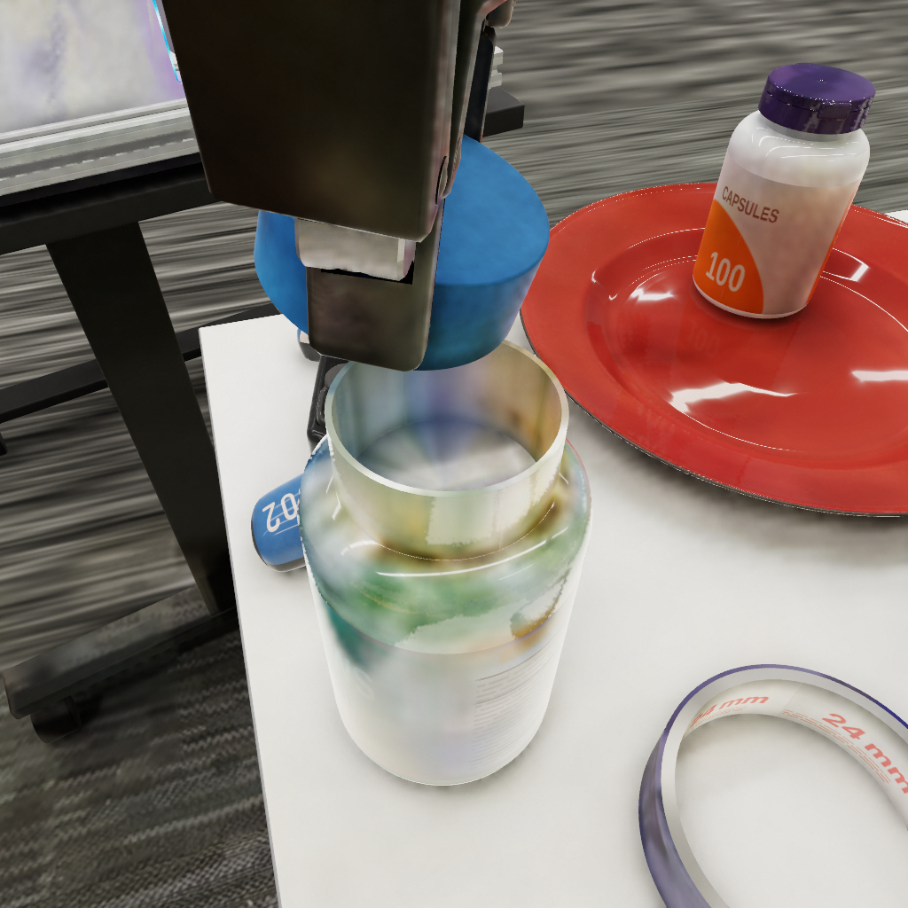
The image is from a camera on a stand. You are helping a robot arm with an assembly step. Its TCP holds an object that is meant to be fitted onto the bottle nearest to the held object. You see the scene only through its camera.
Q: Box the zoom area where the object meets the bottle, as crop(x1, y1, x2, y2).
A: crop(80, 50, 630, 600)
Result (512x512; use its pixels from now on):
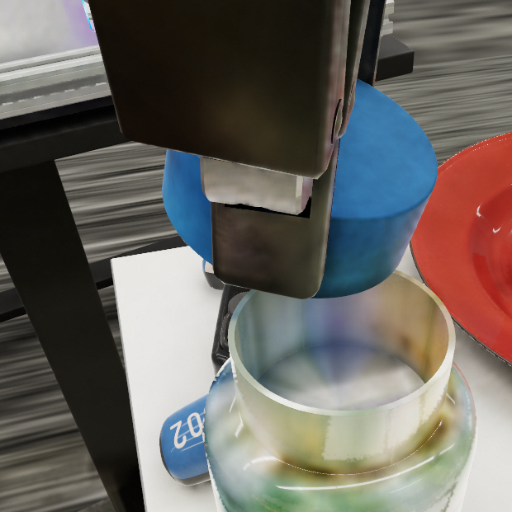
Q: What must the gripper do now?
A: Swing the object's upper end 15° left and 5° to the far side, pivoting on its bottom. Shift the object 11.8 mm right and 27.4 mm to the near side. Then push it straight on.
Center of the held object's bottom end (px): [289, 208]
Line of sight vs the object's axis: 53°
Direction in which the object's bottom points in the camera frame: [-0.29, 0.60, 0.75]
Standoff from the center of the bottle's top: 14.6 mm
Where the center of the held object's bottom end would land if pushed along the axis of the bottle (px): [291, 257]
